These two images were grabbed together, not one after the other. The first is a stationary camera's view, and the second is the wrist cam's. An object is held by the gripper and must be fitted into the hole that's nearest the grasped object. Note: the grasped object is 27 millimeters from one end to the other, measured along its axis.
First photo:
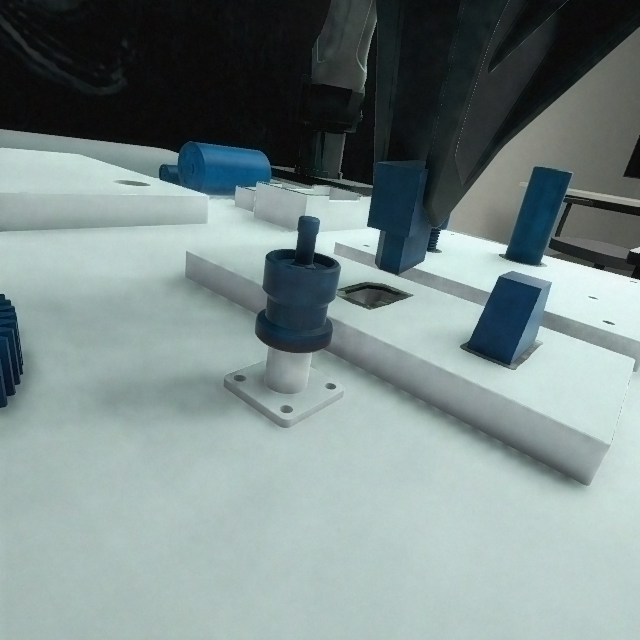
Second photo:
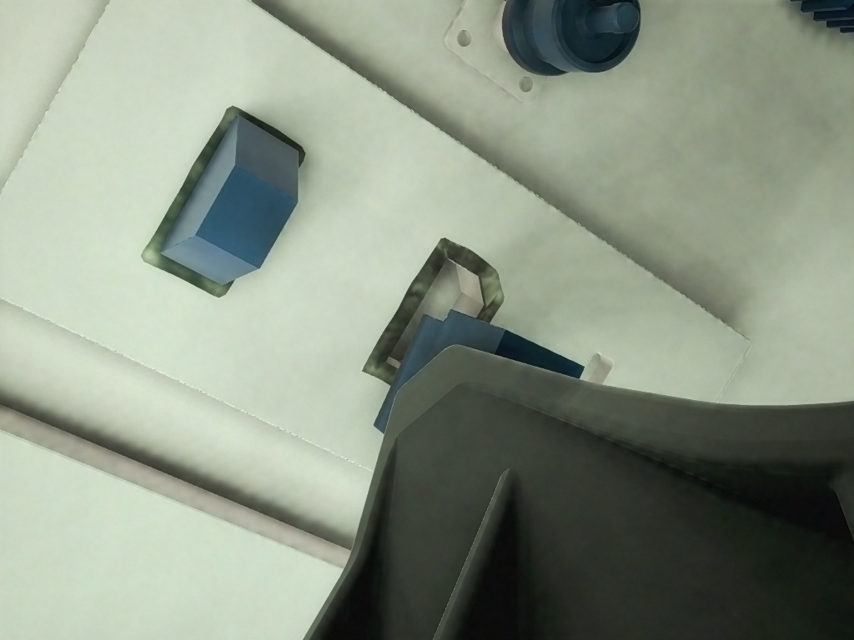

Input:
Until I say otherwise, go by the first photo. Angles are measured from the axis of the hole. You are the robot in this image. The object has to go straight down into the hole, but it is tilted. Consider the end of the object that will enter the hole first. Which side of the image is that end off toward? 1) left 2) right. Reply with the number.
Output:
2

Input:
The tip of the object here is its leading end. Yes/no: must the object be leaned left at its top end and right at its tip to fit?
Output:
no

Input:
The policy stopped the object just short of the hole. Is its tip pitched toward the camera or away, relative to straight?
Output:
Its tip is pitched away from the camera.

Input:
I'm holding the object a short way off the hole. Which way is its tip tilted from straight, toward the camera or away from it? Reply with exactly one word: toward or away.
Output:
away

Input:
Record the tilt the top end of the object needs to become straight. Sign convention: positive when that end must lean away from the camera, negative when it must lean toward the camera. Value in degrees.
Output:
5°

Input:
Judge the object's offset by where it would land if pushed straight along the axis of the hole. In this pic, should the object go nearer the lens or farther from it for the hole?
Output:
Nearer

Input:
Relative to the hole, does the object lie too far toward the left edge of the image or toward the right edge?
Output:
It lies too far toward the right edge.

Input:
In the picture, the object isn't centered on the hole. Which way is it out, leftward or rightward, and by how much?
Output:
Rightward, 5.6 mm
